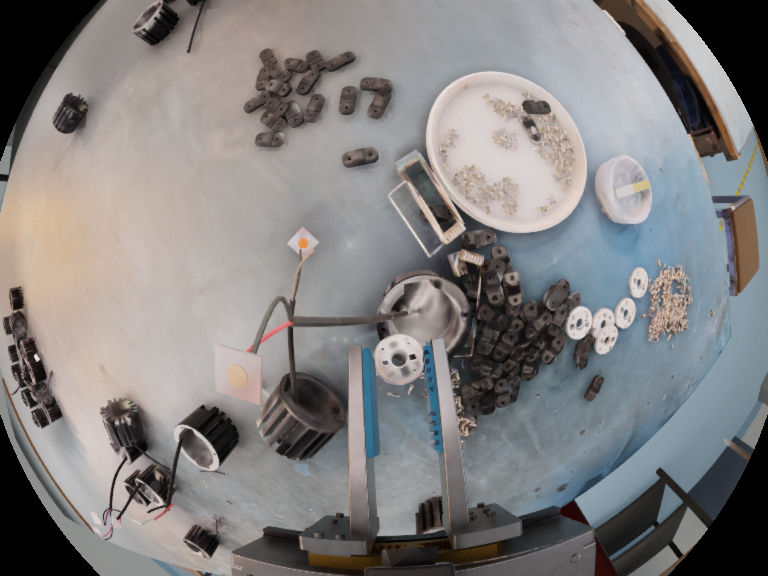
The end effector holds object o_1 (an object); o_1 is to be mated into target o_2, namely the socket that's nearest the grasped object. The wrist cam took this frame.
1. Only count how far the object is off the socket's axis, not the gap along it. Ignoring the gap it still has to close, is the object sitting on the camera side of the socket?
No

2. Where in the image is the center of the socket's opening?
(424, 323)

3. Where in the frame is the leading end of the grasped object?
(398, 359)

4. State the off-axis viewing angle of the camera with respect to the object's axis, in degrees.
16

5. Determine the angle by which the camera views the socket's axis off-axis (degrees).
16

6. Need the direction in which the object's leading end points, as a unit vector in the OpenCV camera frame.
[0.05, -0.02, 1.00]

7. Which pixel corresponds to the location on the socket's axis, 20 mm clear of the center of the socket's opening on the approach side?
(428, 334)
